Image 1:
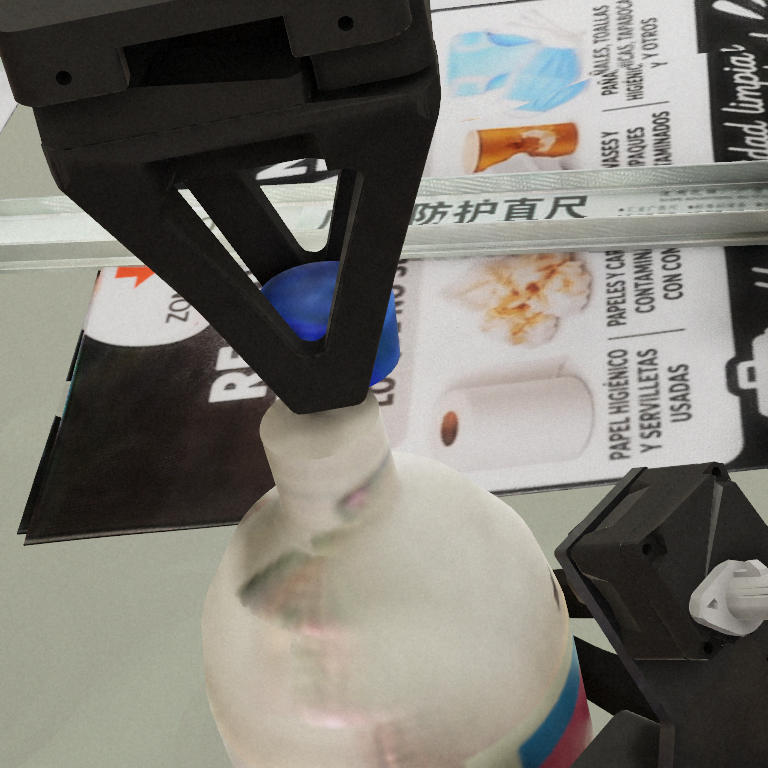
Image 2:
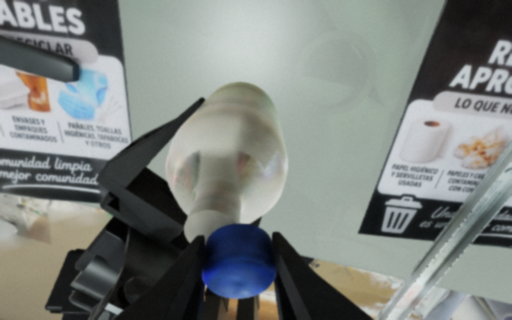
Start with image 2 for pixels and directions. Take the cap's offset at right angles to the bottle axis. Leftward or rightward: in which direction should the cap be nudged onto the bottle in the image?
Leftward
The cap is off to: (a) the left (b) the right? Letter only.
b
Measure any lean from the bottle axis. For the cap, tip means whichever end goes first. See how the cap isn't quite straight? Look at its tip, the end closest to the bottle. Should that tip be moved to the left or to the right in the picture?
Right
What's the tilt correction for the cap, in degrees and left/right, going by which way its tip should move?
6° right
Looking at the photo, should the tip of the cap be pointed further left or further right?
It should be pointed further right.
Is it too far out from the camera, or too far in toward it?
Too far out from the camera, 1.0 mm.
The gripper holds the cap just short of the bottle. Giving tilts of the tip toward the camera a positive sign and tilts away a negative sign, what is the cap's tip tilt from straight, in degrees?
+5°
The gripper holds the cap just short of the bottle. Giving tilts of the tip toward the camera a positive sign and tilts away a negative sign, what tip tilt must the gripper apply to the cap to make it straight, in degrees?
-5°
